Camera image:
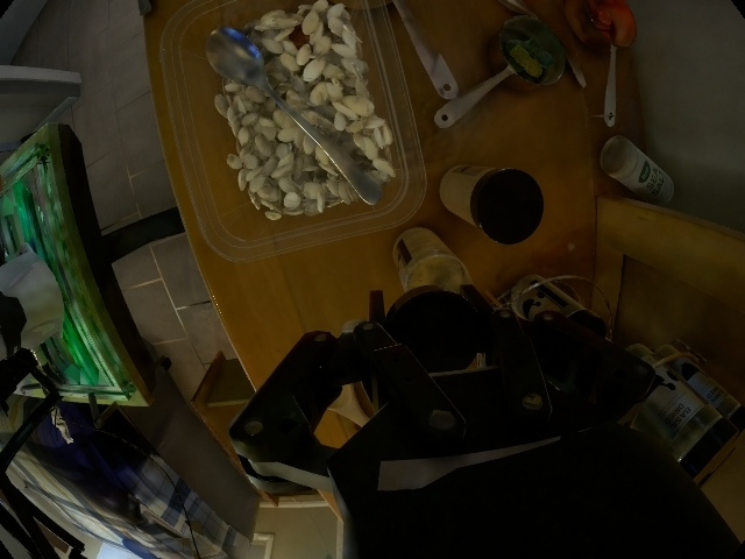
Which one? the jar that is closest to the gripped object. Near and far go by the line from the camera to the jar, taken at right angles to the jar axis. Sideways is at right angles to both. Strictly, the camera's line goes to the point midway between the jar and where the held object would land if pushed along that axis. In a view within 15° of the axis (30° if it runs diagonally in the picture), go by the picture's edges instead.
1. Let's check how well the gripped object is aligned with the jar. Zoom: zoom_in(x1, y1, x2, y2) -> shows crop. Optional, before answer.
zoom_in(270, 220, 500, 450)
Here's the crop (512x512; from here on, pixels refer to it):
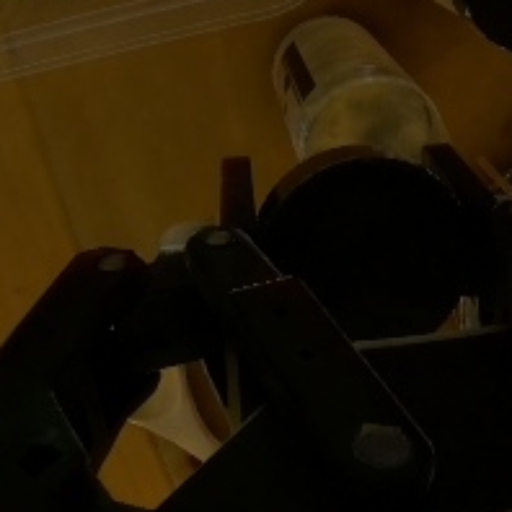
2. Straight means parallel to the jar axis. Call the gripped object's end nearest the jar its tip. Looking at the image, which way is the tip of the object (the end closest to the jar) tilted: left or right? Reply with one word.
left
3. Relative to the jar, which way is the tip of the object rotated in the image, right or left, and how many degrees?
Left, 5 degrees
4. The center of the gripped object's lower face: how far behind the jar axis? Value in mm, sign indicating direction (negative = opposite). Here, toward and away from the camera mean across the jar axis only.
-8.1
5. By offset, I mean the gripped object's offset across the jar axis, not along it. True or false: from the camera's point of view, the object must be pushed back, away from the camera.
True
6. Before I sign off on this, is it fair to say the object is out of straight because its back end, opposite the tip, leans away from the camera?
No
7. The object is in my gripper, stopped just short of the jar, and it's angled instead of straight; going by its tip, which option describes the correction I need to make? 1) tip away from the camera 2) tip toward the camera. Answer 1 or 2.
2
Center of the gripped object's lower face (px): [354, 246]
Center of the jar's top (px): [383, 166]
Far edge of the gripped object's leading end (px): [396, 325]
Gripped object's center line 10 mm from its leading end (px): [365, 264]
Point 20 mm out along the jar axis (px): [404, 201]
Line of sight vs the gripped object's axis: 24 deg
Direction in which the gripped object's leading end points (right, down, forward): [-0.05, -0.19, 0.98]
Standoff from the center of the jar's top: 39.7 mm
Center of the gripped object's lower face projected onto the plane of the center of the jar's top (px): [322, 168]
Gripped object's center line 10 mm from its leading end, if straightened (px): [364, 272]
